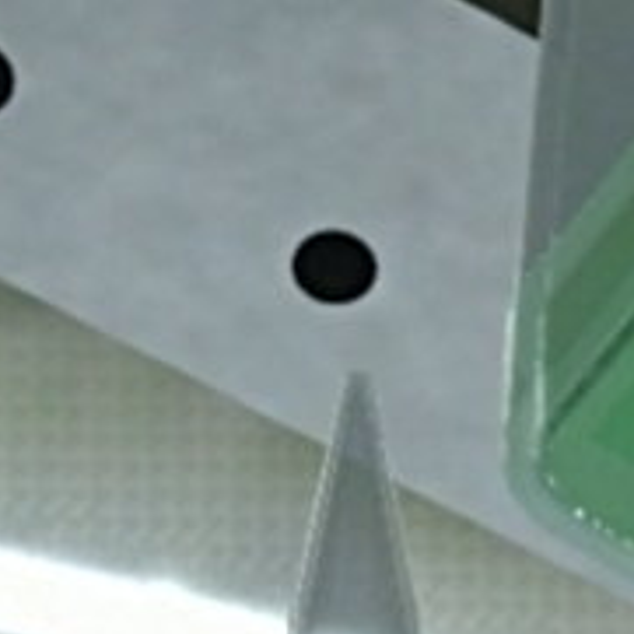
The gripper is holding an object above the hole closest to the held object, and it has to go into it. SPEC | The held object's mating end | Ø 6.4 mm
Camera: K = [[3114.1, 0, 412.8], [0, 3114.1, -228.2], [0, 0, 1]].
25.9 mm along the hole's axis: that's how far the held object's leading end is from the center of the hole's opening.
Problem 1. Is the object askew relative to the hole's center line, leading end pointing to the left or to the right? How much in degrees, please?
left, 3°
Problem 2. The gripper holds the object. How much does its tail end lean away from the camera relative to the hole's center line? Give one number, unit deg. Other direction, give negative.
-9
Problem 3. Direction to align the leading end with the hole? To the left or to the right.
left
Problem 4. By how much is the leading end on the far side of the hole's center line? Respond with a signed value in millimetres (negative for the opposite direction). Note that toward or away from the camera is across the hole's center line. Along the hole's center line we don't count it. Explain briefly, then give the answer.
Leading end at (357, 383), hole at (334, 267)
Gap along the axis ≈ 25.9 mm
Pushed straight in, it lands at (382, 203)
Its miss has a component of 70.2 px nearer to the camera
Scale that way ≈ 10.8 px/mm
Offset = 70.2 / 10.8 = 6.5 mm
=> -6.5
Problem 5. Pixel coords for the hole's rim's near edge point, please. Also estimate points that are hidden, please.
(339, 229)
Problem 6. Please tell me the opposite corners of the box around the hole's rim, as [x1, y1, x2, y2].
[290, 229, 378, 305]
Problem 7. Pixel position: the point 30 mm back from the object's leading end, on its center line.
(354, 586)
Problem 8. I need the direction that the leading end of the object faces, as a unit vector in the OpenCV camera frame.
[-0.01, -0.24, 0.97]
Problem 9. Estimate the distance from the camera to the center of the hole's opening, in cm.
25.5 cm
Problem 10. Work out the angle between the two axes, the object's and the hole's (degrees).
9°
